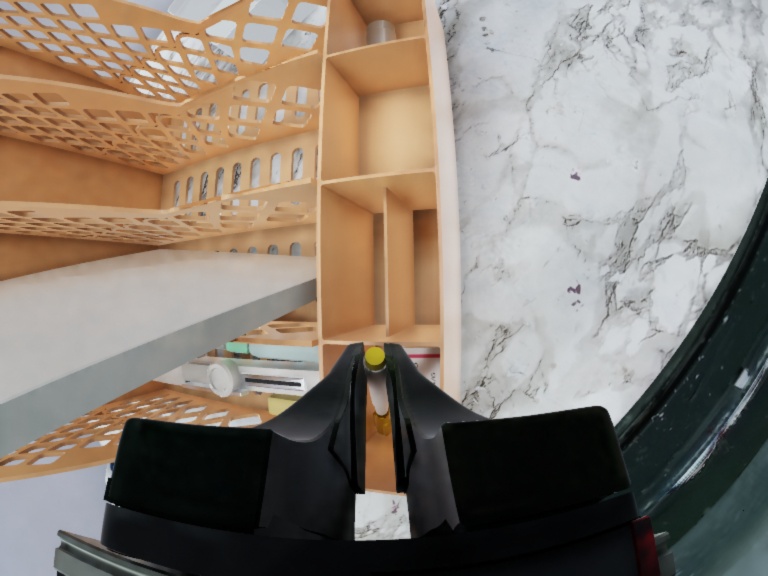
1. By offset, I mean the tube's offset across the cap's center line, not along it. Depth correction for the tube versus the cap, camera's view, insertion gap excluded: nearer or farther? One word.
farther
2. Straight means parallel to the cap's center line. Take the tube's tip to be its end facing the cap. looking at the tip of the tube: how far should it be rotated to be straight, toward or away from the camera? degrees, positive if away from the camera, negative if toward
-13.8°
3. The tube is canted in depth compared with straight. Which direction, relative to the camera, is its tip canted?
Away from the camera
